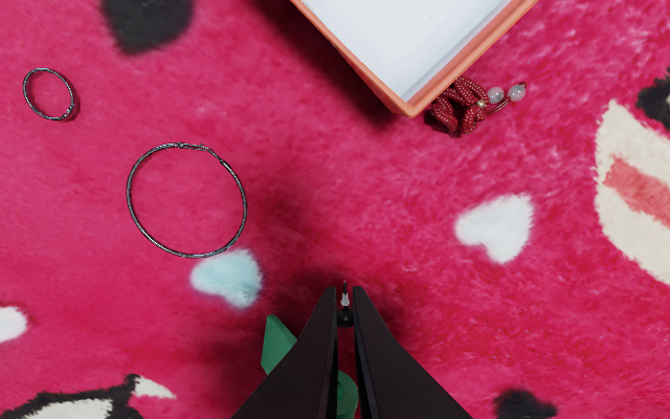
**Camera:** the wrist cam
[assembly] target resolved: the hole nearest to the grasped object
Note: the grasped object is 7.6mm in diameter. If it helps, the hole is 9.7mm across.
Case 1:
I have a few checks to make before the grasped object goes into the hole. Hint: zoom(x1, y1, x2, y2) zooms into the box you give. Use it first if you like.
zoom(230, 219, 430, 419)
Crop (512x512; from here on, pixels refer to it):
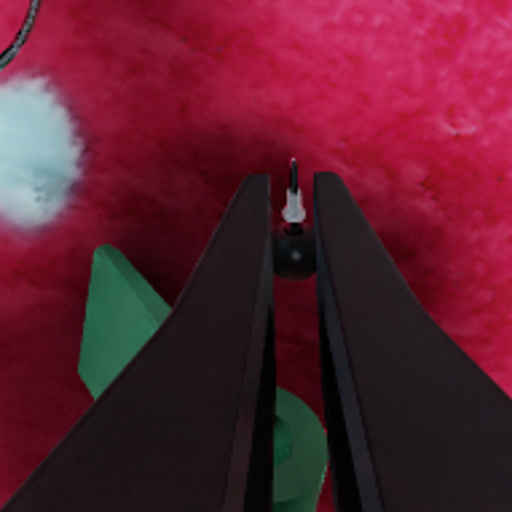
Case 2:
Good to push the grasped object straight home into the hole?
Not yet. Swing the grasped object's tail end 10° right and 5° to the far side, pivoting on its leading end. Then push it straight in.
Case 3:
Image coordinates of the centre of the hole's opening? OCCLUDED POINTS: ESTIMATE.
(260, 437)
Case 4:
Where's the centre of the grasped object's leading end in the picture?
(294, 273)
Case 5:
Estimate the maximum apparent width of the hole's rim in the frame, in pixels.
69 px
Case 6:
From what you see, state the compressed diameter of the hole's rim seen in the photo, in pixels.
56 px
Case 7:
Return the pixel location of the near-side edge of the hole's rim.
(253, 466)
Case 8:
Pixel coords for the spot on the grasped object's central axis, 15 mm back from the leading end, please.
(294, 178)
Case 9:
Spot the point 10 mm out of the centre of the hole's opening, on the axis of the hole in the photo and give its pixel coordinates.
(272, 382)
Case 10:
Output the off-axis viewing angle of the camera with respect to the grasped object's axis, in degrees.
48°
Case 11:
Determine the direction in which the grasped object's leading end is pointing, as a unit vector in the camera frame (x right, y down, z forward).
[0.01, 0.93, 0.36]
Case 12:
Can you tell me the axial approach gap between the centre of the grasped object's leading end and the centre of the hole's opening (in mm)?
28.1 mm
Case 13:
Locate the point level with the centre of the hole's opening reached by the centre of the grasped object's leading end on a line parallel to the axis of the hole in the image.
(257, 435)
